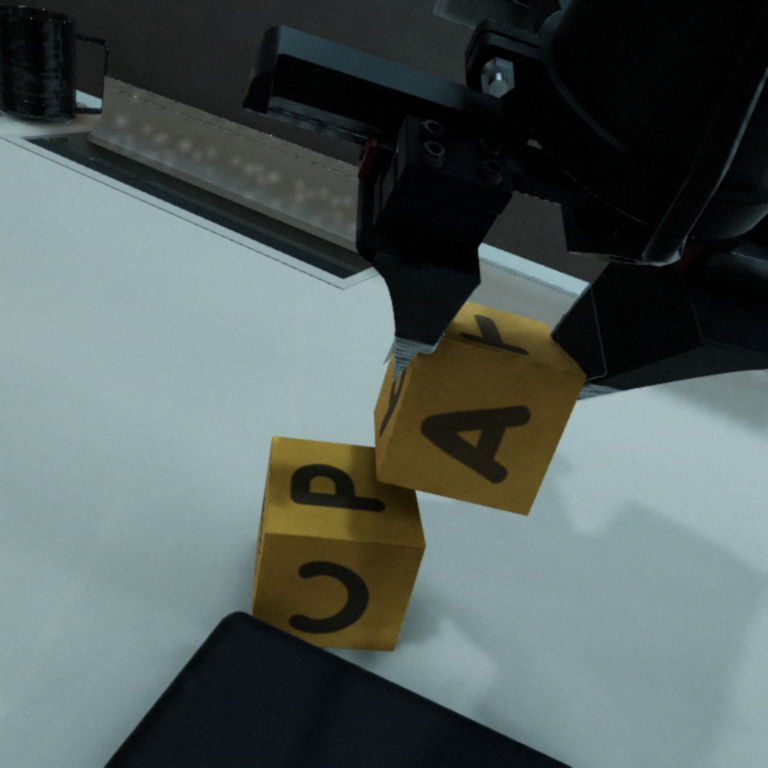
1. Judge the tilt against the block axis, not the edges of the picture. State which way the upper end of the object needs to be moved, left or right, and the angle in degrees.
Left, 4 degrees
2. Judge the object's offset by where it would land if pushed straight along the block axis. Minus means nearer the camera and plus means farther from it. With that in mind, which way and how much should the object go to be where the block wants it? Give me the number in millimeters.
-15.2 mm
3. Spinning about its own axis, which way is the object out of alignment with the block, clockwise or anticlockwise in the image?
It's out clockwise.
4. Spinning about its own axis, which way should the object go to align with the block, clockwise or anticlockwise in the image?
It should go anticlockwise.
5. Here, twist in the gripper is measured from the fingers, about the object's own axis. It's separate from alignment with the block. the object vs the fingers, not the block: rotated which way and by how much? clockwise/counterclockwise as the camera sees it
clockwise, 6°
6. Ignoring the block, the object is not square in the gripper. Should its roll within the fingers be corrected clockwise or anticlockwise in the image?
Anticlockwise
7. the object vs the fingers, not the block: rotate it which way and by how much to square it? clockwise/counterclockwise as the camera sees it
counterclockwise, 6°
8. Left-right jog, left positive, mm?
30.4 mm
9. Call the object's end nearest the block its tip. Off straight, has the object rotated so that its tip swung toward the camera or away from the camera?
Toward the camera
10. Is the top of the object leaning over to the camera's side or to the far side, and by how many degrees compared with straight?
To the far side, 8 degrees.
